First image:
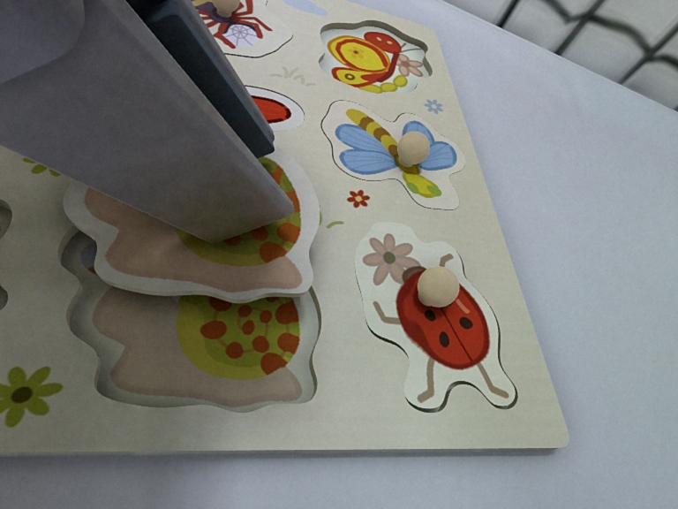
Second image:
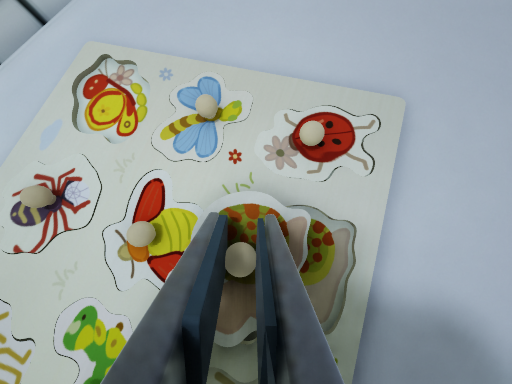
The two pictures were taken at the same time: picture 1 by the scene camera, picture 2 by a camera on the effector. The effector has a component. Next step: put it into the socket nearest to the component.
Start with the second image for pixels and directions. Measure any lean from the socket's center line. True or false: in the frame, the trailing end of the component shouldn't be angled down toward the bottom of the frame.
True
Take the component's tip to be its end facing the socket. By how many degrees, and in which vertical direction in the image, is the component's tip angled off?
7° up
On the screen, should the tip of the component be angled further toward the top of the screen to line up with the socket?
No
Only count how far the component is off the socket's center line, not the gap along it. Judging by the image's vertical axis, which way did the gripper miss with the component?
Up
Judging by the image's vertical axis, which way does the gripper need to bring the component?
Down
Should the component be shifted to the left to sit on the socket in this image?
No
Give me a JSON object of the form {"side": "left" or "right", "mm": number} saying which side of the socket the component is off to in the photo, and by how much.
{"side": "left", "mm": 23}
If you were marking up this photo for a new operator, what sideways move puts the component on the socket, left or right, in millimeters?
Right, 23 mm
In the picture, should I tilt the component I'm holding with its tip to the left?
No
